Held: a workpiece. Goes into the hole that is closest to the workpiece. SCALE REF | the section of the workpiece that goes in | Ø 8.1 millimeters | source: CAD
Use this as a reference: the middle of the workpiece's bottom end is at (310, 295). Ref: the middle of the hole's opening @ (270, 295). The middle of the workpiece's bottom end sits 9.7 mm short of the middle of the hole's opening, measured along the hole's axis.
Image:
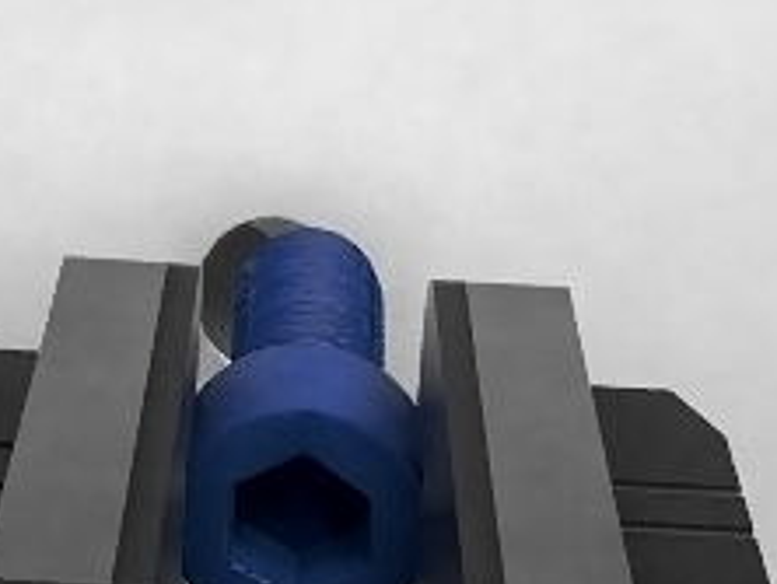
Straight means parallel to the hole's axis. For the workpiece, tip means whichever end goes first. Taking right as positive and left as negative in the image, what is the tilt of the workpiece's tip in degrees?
14°
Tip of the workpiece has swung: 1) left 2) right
2
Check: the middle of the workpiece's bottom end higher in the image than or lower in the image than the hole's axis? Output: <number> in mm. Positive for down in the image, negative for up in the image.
-0.3
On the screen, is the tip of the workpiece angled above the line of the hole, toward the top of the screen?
Yes
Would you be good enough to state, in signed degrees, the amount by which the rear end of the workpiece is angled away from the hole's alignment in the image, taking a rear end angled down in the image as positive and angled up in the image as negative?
+22°
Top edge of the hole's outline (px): (270, 219)
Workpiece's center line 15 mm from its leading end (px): (305, 410)
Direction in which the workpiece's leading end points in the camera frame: [0.03, -0.32, 0.95]
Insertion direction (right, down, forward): [-0.22, 0.04, 0.97]
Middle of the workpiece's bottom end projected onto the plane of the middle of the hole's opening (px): (271, 289)
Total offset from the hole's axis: 0.3 mm
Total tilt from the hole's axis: 26°
